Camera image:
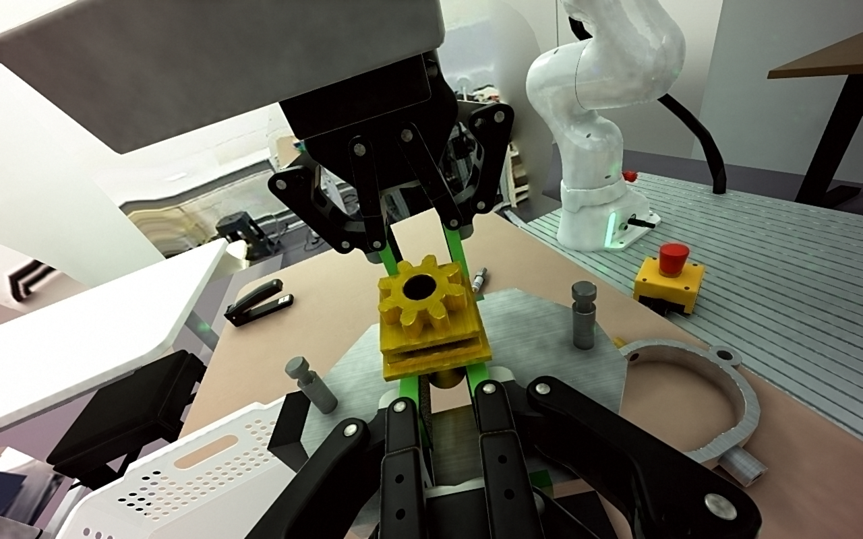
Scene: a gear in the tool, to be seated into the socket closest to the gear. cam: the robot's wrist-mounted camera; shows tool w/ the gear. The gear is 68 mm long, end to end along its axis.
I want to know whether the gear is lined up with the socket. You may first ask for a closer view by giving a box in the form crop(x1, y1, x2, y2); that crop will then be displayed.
crop(320, 240, 580, 500)
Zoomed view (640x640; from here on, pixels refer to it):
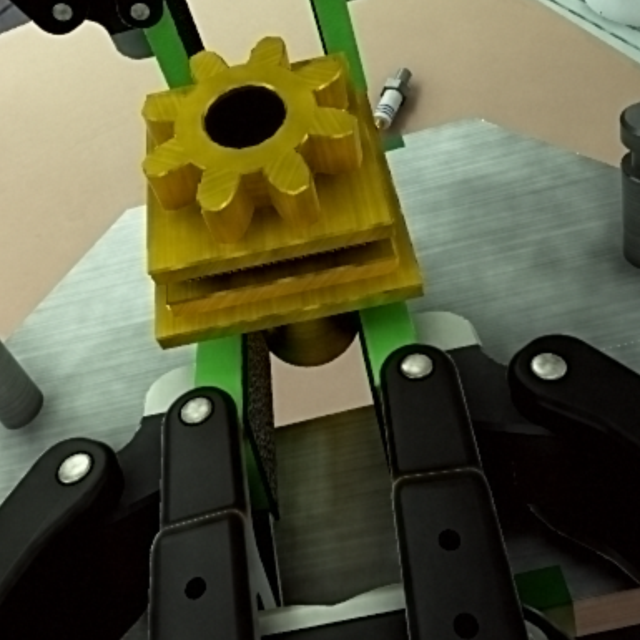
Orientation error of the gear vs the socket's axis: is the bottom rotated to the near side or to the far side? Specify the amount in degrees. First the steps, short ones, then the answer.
If it were straight, the gear would be seen about 39° from end-on
It's seen about 27° from end-on
Its top leans 39 - 27 = 12° to the near side, so its bottom points to the far side
Answer: 12° to the far side
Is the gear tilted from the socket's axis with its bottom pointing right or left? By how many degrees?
2° left
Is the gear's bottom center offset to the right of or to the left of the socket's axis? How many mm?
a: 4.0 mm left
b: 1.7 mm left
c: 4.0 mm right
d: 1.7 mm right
b
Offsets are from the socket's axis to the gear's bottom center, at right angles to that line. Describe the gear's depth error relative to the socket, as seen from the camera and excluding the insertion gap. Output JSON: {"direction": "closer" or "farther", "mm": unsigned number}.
{"direction": "farther", "mm": 3.0}
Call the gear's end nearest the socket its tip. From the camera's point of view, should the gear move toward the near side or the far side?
Toward the near side.
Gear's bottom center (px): (309, 316)
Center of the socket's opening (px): (324, 332)
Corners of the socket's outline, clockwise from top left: (239, 286), (389, 248), (429, 389), (246, 433)
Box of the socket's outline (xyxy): [239, 248, 429, 433]
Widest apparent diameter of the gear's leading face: 102 px
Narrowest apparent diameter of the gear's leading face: 95 px
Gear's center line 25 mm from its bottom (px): (290, 258)
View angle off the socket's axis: 37°
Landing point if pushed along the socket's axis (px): (312, 325)
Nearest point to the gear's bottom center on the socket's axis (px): (320, 324)
